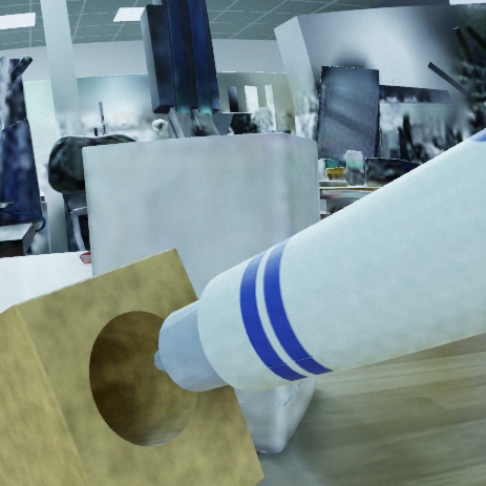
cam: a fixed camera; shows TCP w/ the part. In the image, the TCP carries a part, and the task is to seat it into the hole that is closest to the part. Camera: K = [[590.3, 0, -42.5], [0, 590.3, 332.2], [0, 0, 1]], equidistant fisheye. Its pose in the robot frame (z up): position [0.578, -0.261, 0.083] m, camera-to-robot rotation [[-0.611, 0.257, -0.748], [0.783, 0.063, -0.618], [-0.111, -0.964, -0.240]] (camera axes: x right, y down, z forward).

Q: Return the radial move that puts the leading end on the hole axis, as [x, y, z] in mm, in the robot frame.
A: [1.3, 0.1, -1.5]
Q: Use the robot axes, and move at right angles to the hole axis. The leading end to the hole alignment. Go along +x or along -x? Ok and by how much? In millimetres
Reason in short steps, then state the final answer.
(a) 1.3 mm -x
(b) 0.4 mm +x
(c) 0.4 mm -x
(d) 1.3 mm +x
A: Move toward the bottom of the picture ≈ 1.7 mm, along [0.21, 0.35, -0.92]
Move to the far side ≈ -1.1 mm, along [-0.88, 0.48, -0.01]
x: 1.7 × 0.21 + -1.1 × -0.88 = 1.3 mm
So: d
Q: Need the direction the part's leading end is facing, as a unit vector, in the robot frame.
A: [-0.48, -0.77, -0.42]
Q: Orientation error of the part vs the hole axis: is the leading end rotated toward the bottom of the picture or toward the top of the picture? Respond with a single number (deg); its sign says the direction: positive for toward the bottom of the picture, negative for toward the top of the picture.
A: 1
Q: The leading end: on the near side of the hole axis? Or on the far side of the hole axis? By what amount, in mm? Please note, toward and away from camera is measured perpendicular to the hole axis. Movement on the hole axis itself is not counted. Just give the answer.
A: 1.1 mm to the far side
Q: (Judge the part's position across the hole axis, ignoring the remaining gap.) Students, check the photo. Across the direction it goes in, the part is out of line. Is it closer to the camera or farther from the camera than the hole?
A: Farther
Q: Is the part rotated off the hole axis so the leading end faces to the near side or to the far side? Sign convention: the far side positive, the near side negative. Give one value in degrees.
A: 3
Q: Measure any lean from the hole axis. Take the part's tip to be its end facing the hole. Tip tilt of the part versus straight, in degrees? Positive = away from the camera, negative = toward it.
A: +3°
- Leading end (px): (158, 361)
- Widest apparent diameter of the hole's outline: 137 px
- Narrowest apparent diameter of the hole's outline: 107 px
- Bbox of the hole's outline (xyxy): [89, 310, 197, 446]
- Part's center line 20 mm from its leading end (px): (256, 326)
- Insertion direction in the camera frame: [-0.32, 0.22, 0.92]
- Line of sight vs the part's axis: 36°
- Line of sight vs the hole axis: 38°
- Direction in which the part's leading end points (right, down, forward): [-0.26, 0.24, 0.94]
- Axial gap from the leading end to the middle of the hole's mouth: 2.1 mm
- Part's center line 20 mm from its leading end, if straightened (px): (264, 328)
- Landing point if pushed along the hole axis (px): (149, 364)
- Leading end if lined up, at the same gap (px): (156, 375)
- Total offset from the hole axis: 2.0 mm
